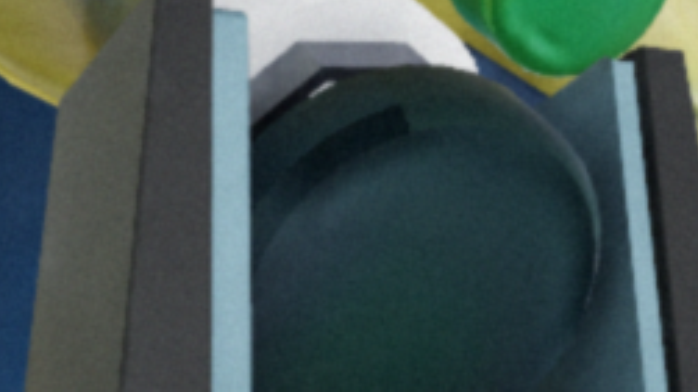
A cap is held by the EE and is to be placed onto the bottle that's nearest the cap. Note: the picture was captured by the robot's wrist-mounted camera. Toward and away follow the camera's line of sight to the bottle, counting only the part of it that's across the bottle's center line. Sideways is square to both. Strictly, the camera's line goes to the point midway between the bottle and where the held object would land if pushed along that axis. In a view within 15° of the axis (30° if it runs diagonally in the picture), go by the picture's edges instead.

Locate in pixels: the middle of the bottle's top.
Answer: [350, 203]
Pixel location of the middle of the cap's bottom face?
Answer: [384, 245]
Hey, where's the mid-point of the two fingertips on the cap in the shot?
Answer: [364, 88]
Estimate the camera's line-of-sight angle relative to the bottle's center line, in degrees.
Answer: 38
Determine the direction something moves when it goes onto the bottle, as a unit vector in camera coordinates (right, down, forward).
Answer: [-0.43, -0.36, 0.82]
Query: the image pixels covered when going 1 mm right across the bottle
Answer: 11.9
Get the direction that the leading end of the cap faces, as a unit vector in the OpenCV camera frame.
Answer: [-0.36, -0.30, 0.88]
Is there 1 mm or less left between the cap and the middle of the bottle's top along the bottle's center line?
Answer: No
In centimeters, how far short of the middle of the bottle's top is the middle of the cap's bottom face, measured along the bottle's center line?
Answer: 0.7 cm
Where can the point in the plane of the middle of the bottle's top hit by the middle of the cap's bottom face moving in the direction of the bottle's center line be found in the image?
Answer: [350, 205]
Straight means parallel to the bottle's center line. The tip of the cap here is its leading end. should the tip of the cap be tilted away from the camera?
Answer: no
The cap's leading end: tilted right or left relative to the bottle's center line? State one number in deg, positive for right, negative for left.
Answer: 1
